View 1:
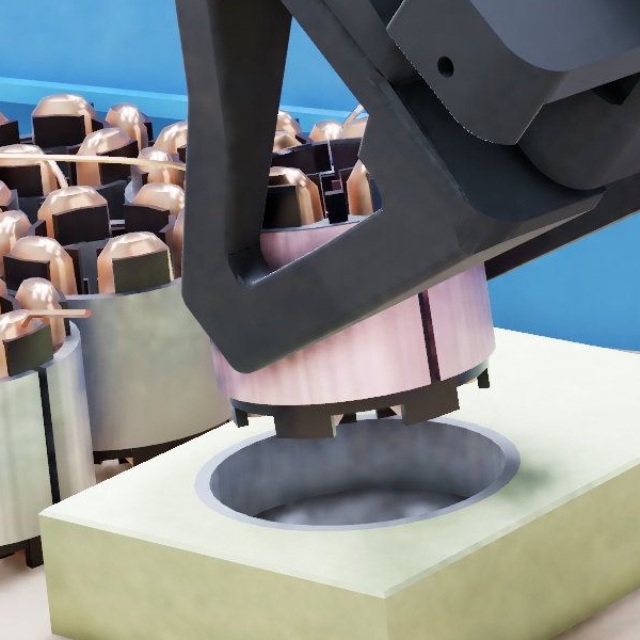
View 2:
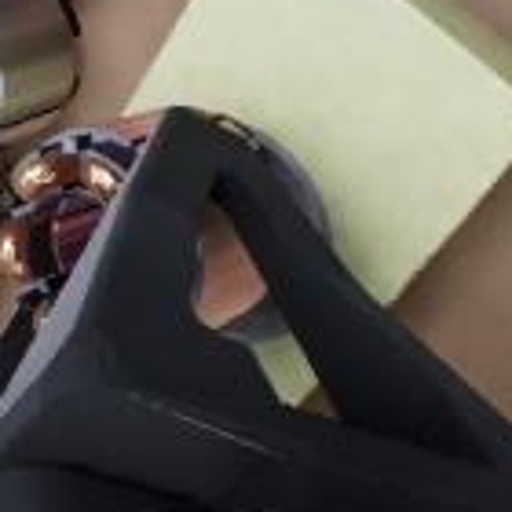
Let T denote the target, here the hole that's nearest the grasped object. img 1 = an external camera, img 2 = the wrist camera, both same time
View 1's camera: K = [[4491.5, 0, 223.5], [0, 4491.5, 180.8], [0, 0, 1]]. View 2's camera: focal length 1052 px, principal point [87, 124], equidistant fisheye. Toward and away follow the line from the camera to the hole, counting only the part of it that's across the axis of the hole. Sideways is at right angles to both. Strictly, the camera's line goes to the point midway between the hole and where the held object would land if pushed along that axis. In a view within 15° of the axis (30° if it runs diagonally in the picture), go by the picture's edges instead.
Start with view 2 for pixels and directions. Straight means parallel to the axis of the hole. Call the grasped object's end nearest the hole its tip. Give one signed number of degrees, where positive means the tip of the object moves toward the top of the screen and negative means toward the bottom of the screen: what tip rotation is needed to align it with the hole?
6
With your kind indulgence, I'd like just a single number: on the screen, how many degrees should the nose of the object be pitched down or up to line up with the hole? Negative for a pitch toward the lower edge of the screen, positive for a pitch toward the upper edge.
+6°
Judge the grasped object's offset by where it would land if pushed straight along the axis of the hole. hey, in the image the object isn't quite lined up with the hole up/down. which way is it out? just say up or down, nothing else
up
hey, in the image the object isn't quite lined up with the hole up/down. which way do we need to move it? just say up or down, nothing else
down
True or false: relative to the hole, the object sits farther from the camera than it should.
False
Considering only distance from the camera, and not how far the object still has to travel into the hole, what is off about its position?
It is too close to the camera
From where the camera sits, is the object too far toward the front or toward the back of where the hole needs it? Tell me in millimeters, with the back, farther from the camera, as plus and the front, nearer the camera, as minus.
-4.8 mm
